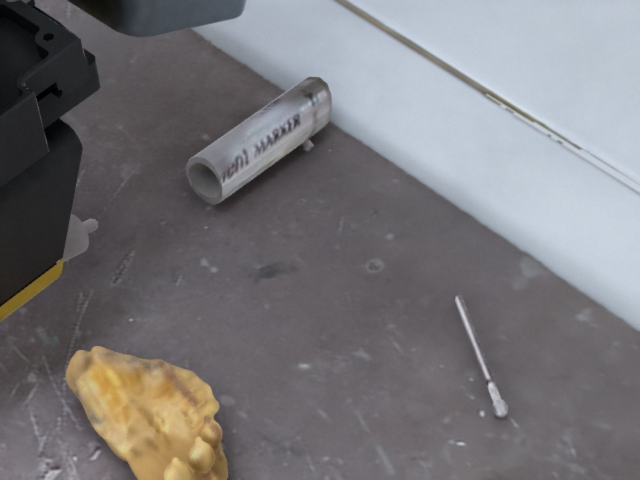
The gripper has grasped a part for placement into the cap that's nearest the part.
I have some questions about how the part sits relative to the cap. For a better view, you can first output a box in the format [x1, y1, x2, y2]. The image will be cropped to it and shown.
[10, 80, 260, 330]
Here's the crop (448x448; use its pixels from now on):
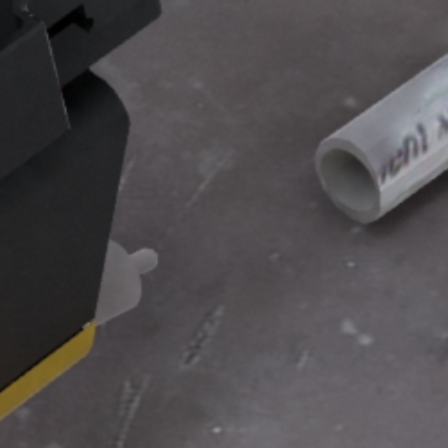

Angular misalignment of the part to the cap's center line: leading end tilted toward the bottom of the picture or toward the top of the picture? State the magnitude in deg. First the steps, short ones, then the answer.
Leading end at [155, 255]
10 mm back along its center line: [103, 279]
If it were straight, that would be at [103, 290]
The difference has a component of 9.0 px toward the top of the picture
At about 6.87 px/mm, that's 9.0 / 6.87 = 1.3 mm
Its back end leans asin(1.3 / 10) = 7° that way, so its leading end points toward the bottom of the picture
Answer: down, 7°

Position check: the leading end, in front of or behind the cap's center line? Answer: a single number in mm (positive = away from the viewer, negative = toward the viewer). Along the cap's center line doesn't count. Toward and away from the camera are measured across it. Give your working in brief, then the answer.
Leading end at [155, 255], cap at [348, 179]
Gap along the axis ≈ 35.3 mm
Pushed straight in, it lands at [329, 134]
Its miss has a component of 10.2 px toward the viewer
Scale that way ≈ 3.04 px/mm
Offset = 10.2 / 3.04 = 3.4 mm
Answer: -3.4

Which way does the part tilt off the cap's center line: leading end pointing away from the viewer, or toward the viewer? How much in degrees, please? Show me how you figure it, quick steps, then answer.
Leading end at [155, 255]
10 mm back along its center line: [103, 279]
If it were straight, that would be at [103, 290]
The difference has a component of 4.9 px toward the viewer
At about 2.77 px/mm, that's 4.9 / 2.77 = 1.8 mm
Its back end leans asin(1.8 / 10) = 10° that way, so its leading end points away from the viewer
Answer: away, 10°
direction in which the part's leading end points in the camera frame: [0.68, -0.36, 0.64]
